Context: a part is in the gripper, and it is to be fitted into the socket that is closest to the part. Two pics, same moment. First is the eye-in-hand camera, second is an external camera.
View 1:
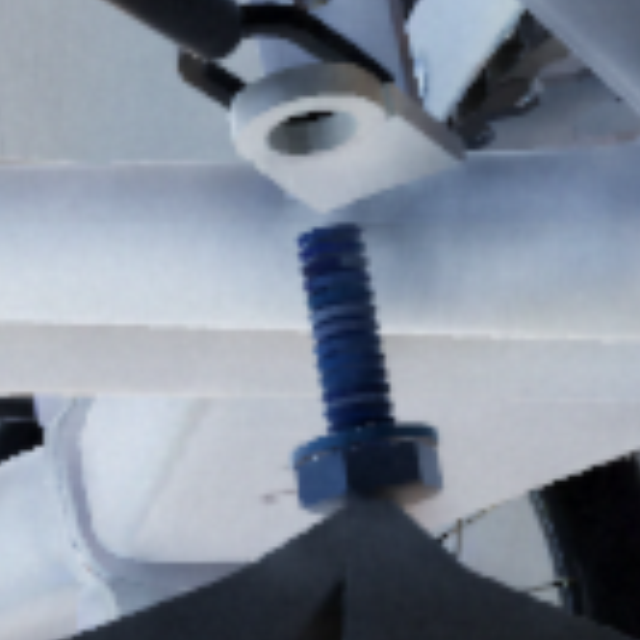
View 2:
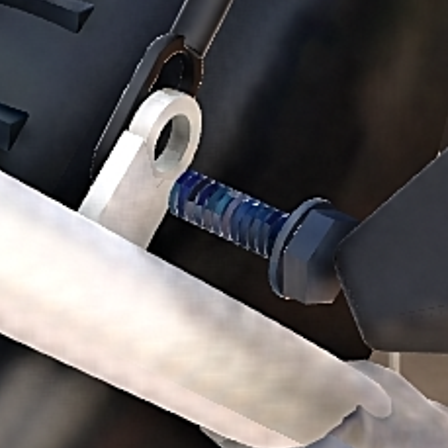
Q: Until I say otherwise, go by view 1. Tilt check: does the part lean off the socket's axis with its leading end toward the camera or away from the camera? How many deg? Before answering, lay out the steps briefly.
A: If it were straight, the part would be seen about 67° from end-on
It's seen about 71° from end-on
Its tail end leans 71 - 67 = 4° away from the camera, so its leading end points toward the camera
Final answer: Toward, 4°

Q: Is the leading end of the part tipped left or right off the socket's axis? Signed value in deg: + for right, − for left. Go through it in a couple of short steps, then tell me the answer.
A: Leading end at [329, 237]
20 mm back along its center line: [370, 479]
If it were straight, that would be at [371, 474]
The difference has a component of 2.5 px left
At about 12.87 px/mm, that's 2.5 / 12.87 = 0.2 mm
Its tail end leans asin(0.2 / 20) = 1° that way, so its leading end points right
Final answer: 1

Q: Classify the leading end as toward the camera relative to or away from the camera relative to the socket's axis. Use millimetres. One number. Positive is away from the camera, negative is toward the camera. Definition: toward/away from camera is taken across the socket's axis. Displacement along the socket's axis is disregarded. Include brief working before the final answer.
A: View 1: leading end at [329, 237], socket at [312, 133]
View 2: leading end at [184, 192], socket at [172, 143]
Let g be the gap along the axis, d the offset away from view 1's camera, and s the offset to the right in view 1
s ≈ -0.1 mm
In view 1 it looks 8.3 mm out along the axis: 0.89 g + 0.45 d = 8.3
In view 2 it looks 4.9 mm across the axis (down is positive): 0.79 d + 0.62 s = 4.9
Solving: g = 6.2 mm, d = 6.3 mm
Final answer: 6.3
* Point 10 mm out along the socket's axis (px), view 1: [333, 251]
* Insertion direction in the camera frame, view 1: [-0.18, -0.94, 0.28]
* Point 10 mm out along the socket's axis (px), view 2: [241, 169]
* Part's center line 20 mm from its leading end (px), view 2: [321, 256]
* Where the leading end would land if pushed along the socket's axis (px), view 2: [141, 176]
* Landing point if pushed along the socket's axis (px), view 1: [317, 168]
